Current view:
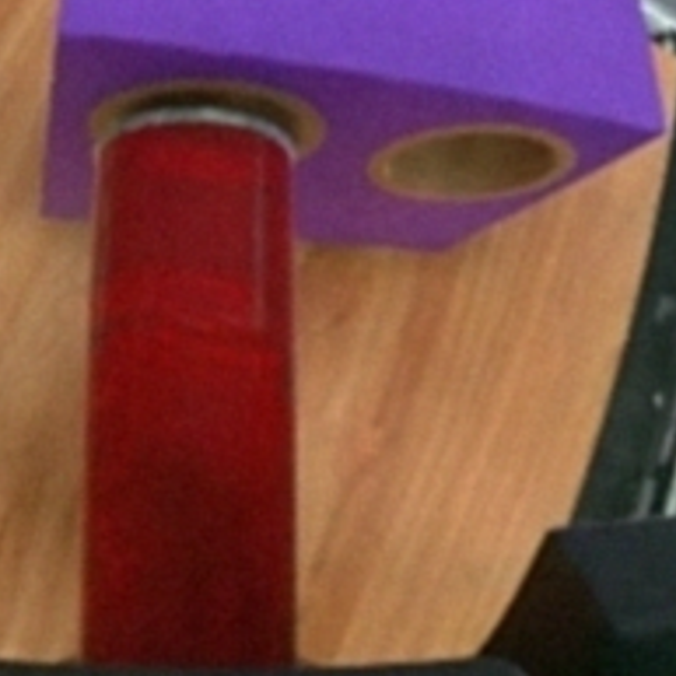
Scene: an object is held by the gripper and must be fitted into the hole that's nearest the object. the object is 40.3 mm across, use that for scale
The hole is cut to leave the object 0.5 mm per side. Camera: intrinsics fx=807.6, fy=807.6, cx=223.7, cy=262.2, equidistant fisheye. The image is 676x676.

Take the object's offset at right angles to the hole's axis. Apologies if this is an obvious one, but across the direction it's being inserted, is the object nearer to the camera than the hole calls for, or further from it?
nearer
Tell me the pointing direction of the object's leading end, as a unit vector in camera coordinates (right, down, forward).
[0.01, -0.96, 0.29]
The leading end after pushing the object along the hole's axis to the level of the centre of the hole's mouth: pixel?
[195, 123]
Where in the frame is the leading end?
[194, 153]
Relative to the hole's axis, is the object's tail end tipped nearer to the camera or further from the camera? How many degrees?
3° nearer
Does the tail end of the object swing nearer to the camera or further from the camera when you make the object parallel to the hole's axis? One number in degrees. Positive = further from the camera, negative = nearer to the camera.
3
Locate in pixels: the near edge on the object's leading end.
[195, 107]
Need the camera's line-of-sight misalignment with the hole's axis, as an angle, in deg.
67
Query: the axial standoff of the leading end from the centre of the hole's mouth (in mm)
7
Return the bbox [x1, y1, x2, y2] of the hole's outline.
[108, 89, 304, 167]
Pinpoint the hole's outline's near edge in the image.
[208, 89]
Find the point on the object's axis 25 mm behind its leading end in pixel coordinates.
[192, 272]
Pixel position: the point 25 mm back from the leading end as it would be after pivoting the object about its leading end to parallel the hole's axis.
[191, 273]
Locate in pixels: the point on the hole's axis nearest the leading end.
[205, 162]
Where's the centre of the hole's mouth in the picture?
[206, 132]
